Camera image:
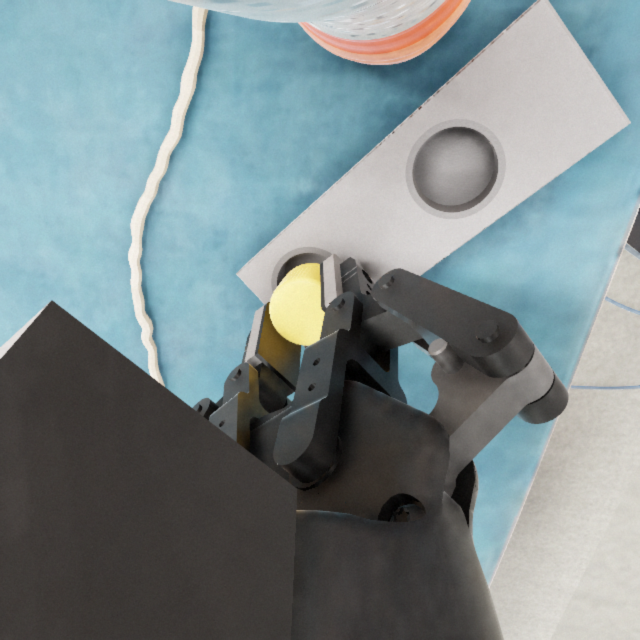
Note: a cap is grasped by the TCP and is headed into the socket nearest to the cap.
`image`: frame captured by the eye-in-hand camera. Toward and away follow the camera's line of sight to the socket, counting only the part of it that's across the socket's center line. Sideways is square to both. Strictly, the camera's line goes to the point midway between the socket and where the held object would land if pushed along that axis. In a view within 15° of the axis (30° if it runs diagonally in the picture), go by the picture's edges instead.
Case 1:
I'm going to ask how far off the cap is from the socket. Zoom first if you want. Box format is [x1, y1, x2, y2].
[260, 220, 400, 360]
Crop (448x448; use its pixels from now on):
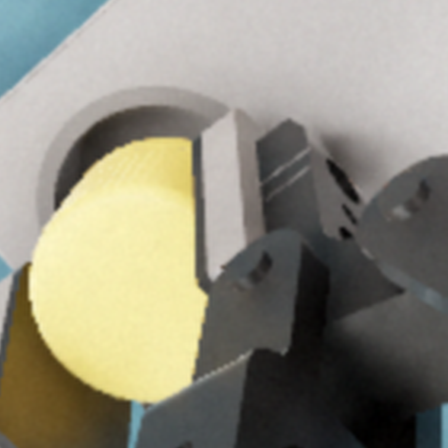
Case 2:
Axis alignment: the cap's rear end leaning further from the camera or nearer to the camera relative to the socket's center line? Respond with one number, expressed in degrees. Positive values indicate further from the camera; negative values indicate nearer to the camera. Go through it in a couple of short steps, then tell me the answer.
Leading end at [171, 245]
20 mm back along its center line: [140, 297]
If it were straight, that would be at [136, 308]
The difference has a component of 11.1 px nearer to the camera
At about 7.33 px/mm, that's 11.1 / 7.33 = 1.5 mm
Its rear end leans asin(1.5 / 20) = 4° that way, so its leading end points further from the camera
So: -4
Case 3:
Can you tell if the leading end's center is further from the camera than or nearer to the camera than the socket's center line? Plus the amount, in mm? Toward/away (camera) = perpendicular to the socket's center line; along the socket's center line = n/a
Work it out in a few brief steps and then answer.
Leading end at [171, 245], socket at [163, 214]
Gap along the axis ≈ 3.0 mm
Pushed straight in, it lands at [176, 237]
Its miss has a component of 13.3 px further from the camera
Scale that way ≈ 6.82 px/mm
Offset = 13.3 / 6.82 = 2.0 mm
So: 2.0 mm further
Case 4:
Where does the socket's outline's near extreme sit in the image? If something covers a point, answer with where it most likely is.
[216, 121]
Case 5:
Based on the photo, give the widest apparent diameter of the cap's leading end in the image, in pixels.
221
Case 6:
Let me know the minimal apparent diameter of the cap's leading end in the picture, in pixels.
205
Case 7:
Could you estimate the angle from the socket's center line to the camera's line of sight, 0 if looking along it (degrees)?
25
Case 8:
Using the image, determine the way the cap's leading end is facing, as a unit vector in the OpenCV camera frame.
[0.17, -0.36, 0.92]
